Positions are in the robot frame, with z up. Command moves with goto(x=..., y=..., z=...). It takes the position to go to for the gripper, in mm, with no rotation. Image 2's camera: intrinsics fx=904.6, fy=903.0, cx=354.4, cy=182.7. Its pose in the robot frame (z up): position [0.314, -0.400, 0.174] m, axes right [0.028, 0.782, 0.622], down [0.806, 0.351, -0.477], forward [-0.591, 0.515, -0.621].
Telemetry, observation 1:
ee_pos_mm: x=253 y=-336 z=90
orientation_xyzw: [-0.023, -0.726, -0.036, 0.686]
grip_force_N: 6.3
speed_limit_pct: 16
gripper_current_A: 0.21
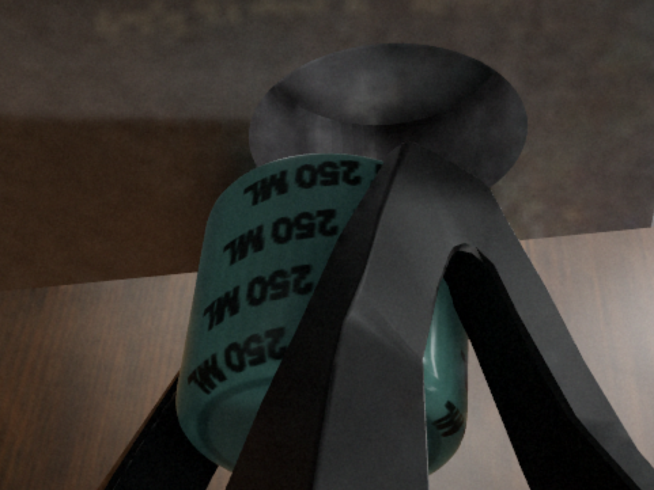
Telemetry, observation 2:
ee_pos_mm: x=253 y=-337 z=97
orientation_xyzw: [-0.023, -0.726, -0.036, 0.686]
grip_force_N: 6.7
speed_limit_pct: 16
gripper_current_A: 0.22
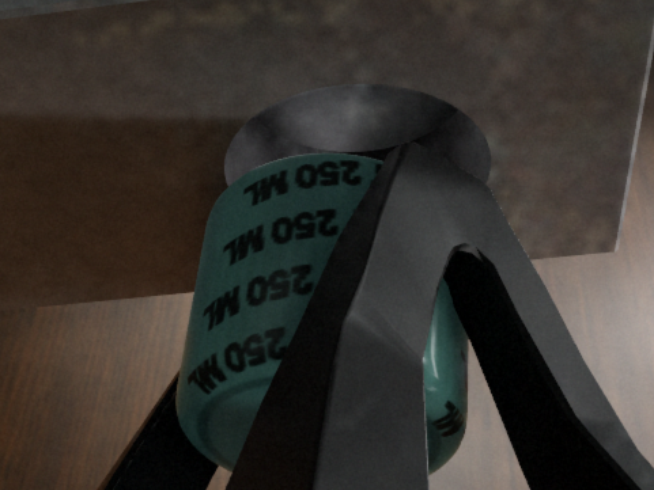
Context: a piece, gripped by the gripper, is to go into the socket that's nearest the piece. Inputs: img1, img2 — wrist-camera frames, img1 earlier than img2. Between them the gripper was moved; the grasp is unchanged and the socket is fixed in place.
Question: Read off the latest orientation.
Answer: [-0.023, -0.726, -0.036, 0.686]
